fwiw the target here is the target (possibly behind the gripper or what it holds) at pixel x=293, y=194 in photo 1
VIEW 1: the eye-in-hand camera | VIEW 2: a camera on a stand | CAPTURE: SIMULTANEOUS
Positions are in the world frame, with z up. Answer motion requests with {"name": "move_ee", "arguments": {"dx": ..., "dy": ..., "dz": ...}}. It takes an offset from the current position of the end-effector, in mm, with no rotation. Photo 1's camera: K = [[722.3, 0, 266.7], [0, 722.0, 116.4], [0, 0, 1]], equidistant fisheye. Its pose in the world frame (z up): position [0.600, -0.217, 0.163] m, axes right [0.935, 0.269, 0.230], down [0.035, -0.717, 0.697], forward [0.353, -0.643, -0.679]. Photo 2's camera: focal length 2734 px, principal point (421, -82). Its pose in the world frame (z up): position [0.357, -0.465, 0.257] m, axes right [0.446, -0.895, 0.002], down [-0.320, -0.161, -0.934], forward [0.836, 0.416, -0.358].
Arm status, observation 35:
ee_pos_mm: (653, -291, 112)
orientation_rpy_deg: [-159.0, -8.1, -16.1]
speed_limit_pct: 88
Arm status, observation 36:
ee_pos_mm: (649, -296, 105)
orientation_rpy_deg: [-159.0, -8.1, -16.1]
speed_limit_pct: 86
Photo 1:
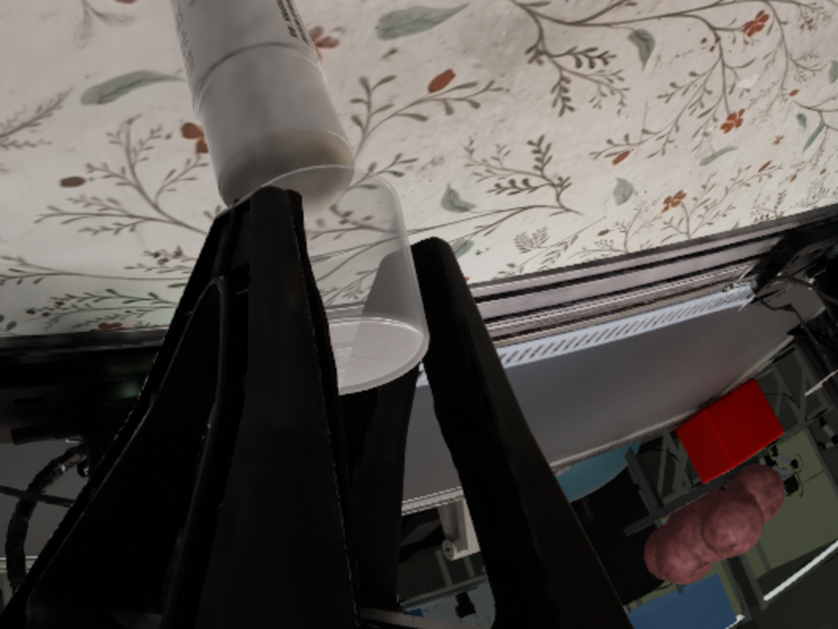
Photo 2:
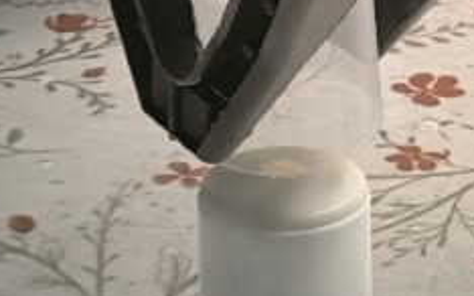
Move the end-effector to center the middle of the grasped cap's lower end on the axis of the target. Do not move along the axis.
{"name": "move_ee", "arguments": {"dx": -3, "dy": -1, "dz": 0}}
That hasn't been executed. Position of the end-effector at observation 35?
(653, -291, 112)
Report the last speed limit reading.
86%
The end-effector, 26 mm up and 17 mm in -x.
{"name": "move_ee", "arguments": {"dx": -17, "dy": 0, "dz": 26}}
